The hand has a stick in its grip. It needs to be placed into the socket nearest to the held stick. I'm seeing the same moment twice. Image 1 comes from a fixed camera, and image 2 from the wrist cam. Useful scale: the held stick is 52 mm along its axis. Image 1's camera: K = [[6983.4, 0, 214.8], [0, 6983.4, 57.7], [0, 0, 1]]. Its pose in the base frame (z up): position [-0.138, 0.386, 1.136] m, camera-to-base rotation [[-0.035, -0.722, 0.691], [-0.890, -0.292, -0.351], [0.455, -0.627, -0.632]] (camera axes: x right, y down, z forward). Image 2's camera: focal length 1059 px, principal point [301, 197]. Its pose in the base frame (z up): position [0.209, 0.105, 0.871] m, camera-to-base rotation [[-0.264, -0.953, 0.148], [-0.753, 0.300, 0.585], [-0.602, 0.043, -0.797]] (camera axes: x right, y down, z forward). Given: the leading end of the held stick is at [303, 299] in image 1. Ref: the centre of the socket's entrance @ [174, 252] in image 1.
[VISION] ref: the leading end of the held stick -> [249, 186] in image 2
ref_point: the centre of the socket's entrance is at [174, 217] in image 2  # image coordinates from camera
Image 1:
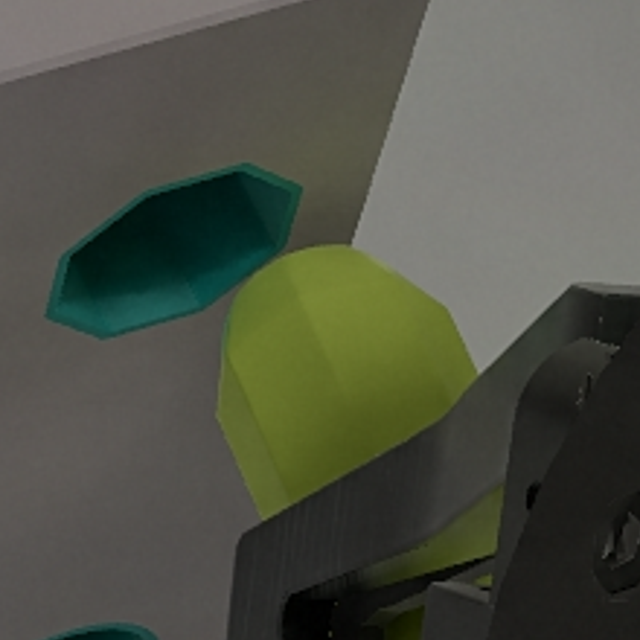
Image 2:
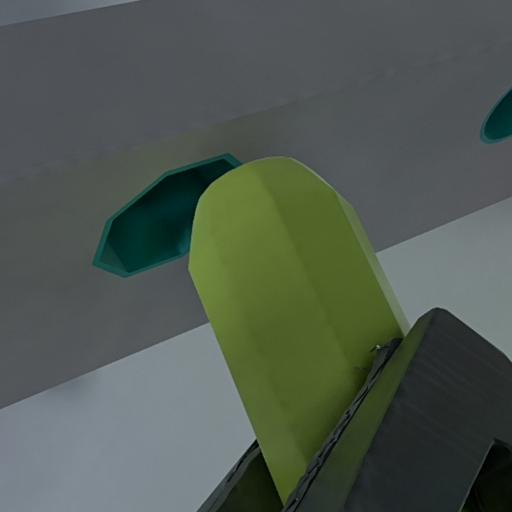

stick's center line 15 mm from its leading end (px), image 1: [367, 438]
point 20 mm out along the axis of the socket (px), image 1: [278, 457]
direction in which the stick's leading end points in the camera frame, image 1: [-0.32, -0.70, 0.64]
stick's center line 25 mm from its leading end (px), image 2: [336, 383]
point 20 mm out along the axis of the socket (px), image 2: [264, 348]
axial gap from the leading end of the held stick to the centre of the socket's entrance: 4.9 mm
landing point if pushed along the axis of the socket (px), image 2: [226, 156]
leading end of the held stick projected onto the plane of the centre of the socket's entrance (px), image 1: [278, 250]
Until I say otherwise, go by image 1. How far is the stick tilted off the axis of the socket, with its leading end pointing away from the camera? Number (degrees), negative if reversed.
11
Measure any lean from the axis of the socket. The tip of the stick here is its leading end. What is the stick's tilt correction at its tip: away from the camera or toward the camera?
The tip needs 11° toward the camera.
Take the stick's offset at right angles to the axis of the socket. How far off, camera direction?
7.9 mm too far from the camera.
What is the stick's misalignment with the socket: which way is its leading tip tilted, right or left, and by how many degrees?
Right, 2 degrees
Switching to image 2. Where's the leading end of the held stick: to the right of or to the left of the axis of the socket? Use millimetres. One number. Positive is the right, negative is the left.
9.3
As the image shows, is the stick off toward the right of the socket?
Yes
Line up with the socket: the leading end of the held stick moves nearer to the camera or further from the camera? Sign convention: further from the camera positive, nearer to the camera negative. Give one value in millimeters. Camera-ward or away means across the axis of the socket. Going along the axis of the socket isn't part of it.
5.6
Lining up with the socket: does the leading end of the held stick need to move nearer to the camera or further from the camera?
further
